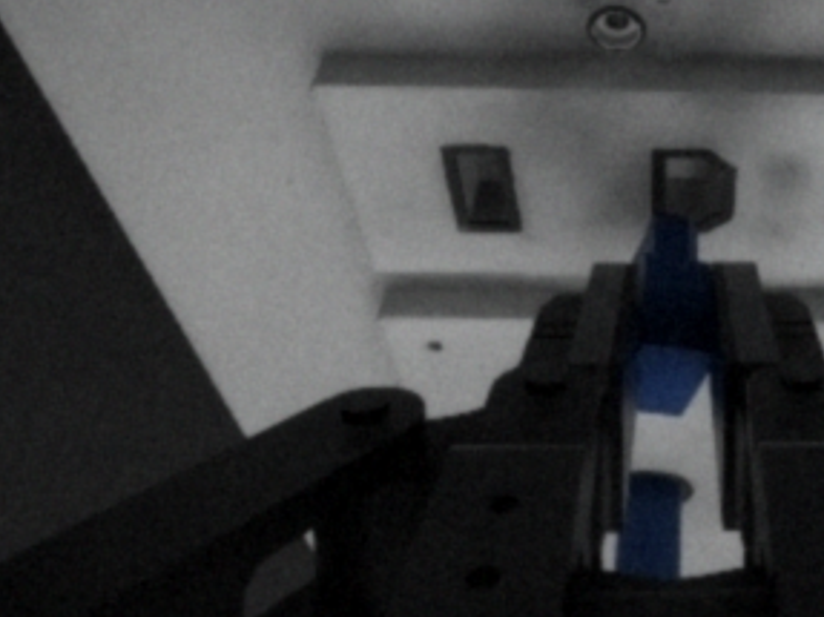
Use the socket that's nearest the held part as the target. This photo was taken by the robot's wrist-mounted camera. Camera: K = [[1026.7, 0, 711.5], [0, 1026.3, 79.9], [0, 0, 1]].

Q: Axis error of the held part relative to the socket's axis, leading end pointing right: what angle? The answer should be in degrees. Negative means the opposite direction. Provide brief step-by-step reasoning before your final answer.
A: Leading end at (664, 242)
20 mm back along its center line: (663, 344)
If it were straight, that would be at (660, 342)
The difference has a component of 2.8 px right
At about 6.23 px/mm, that's 2.8 / 6.23 = 0.4 mm
Its back end leans asin(0.4 / 20) = 1° that way, so its leading end points left
Final answer: -1

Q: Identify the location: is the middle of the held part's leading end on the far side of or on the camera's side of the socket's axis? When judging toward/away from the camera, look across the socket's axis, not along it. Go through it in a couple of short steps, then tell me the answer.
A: Leading end at (664, 242), socket at (693, 193)
Gap along the axis ≈ 8.0 mm
Pushed straight in, it lands at (666, 206)
Its miss has a component of 13.5 px away from the camera
Scale that way ≈ 3.59 px/mm
Offset = 13.5 / 3.59 = 3.8 mm
Final answer: far side

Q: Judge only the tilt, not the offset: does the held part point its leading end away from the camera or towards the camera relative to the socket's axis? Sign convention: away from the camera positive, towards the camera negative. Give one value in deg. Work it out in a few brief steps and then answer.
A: If it were straight, the held part would be seen about 53° from end-on
It's seen about 55° from end-on
Its back end leans 55 - 53 = 2° away from the camera, so its leading end points towards the camera
Final answer: -2
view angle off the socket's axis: 50°
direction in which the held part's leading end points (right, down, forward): [-0.02, -0.72, 0.70]
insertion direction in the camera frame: [0.00, -0.69, 0.72]
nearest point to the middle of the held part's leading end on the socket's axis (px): (692, 229)
